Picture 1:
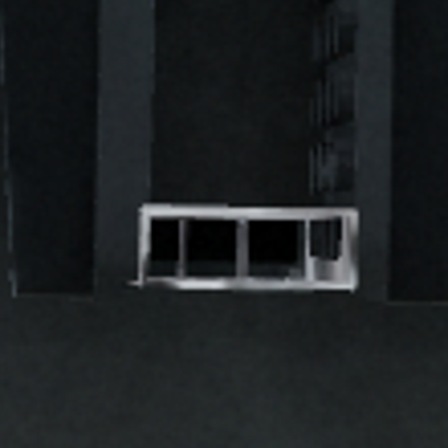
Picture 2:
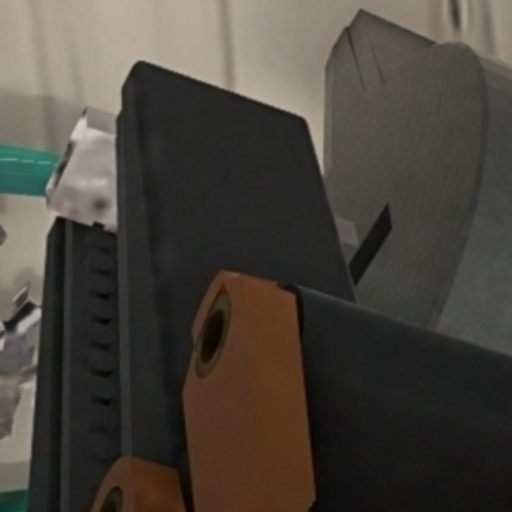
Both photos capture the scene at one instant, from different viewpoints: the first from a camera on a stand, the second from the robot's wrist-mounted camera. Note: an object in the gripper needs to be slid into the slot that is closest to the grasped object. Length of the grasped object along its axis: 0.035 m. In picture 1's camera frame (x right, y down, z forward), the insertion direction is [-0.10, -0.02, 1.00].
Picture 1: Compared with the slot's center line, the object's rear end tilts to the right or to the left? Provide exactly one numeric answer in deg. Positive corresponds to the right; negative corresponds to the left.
2
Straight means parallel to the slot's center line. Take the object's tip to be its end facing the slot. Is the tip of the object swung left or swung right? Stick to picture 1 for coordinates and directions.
It's swung left.
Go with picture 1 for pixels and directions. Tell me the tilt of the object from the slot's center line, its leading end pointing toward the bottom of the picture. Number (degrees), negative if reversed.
5
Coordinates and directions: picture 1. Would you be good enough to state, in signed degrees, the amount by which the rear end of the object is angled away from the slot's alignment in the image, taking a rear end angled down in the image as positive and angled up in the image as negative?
-5°
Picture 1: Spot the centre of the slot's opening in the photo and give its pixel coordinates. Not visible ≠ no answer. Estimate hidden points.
(218, 248)
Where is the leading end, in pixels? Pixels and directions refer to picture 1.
(211, 251)
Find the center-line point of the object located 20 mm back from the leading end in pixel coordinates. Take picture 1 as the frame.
(231, 250)
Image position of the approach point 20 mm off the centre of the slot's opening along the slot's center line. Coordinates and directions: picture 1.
(225, 275)
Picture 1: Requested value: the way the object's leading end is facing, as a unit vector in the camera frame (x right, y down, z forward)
[-0.14, 0.07, 0.99]
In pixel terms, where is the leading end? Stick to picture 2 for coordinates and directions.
(347, 246)
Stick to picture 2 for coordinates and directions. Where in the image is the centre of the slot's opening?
(363, 257)
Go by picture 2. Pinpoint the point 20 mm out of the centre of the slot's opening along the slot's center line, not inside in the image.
(209, 193)
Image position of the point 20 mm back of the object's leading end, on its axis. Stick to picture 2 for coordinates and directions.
(190, 196)
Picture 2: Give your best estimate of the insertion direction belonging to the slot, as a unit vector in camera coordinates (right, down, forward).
[0.89, 0.41, 0.19]
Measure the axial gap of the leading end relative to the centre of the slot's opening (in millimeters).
2
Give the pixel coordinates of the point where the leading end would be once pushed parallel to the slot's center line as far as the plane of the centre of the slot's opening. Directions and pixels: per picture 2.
(365, 254)
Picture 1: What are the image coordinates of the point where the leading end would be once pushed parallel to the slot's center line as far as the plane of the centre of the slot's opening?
(210, 248)
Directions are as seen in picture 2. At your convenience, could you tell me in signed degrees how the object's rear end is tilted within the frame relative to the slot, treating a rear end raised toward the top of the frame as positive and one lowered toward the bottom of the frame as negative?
-5°
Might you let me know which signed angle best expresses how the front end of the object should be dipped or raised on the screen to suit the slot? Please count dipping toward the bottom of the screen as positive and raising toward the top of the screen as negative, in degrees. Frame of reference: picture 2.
+5°
